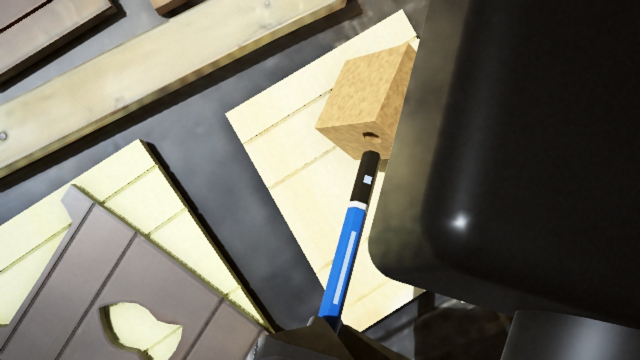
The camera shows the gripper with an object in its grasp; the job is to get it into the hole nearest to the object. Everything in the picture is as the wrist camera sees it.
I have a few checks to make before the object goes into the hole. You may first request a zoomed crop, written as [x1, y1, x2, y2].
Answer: [310, 120, 430, 240]
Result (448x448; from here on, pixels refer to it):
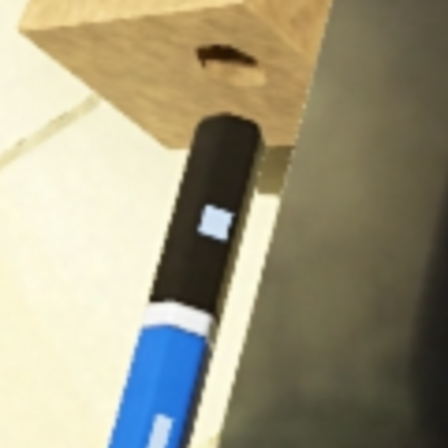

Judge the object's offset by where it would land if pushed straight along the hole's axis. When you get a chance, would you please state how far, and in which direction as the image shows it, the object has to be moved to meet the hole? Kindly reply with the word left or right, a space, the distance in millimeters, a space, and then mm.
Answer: left 3 mm

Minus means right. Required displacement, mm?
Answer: 3 mm

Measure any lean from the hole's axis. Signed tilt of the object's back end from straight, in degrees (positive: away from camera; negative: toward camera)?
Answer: -4°

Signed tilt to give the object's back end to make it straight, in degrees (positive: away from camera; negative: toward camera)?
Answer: +4°

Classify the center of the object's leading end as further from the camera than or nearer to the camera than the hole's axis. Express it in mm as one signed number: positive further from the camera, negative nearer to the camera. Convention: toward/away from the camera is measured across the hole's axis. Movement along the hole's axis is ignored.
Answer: -7

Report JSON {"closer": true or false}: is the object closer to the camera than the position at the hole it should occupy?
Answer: {"closer": true}

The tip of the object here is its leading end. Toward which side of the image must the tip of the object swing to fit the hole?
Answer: Right

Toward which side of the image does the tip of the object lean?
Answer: Left

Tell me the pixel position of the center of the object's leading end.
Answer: (234, 122)

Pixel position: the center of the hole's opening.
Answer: (231, 65)

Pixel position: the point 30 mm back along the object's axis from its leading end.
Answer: (166, 379)

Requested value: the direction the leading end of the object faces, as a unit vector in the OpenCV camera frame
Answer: [0.27, -0.89, 0.36]

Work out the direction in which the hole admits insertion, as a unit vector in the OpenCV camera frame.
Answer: [0.39, -0.87, 0.29]

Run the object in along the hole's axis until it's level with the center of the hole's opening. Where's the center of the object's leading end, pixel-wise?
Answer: (264, 52)

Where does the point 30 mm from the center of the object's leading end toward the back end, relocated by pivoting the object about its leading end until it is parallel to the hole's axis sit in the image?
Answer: (129, 371)
